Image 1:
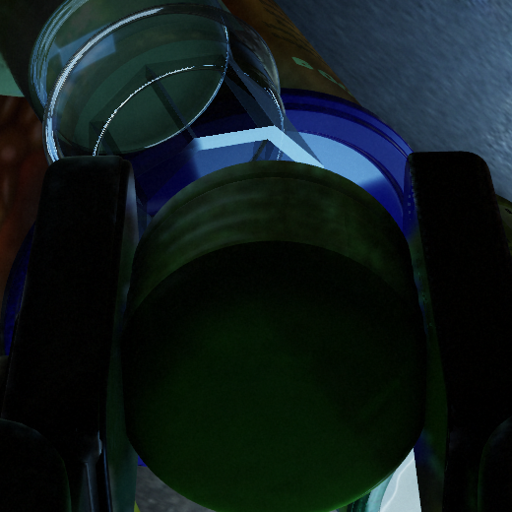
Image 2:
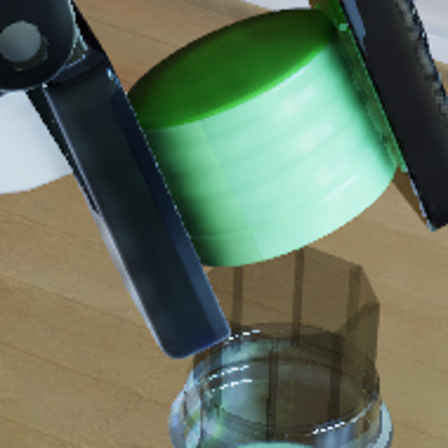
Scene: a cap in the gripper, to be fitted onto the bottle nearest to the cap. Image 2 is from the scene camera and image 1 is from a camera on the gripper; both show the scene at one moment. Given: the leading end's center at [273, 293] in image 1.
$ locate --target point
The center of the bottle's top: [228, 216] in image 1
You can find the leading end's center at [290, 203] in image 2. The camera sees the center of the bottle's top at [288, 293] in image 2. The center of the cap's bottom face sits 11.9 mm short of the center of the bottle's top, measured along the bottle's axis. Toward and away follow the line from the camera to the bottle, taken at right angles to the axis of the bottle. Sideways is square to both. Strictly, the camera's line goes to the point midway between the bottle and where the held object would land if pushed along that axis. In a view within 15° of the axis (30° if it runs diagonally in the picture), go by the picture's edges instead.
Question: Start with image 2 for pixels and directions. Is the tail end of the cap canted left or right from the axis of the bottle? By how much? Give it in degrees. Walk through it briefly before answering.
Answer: Leading end at [290, 203]
10 mm back along its center line: [253, 125]
If it were straight, that would be at [294, 124]
The difference has a component of 40.6 px left
At about 9.29 px/mm, that's 40.6 / 9.29 = 4.4 mm
Its tail end leans asin(4.4 / 10) = 26° that way, so its leading end points right
So: Left, 26°
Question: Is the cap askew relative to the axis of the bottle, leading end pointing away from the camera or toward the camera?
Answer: Toward
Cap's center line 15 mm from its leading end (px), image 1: [273, 373]
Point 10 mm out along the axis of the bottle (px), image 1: [268, 279]
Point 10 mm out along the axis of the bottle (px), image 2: [292, 217]
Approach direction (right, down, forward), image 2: [-0.06, 0.84, 0.55]
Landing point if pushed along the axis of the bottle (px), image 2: [285, 293]
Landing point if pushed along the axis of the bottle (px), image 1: [225, 218]
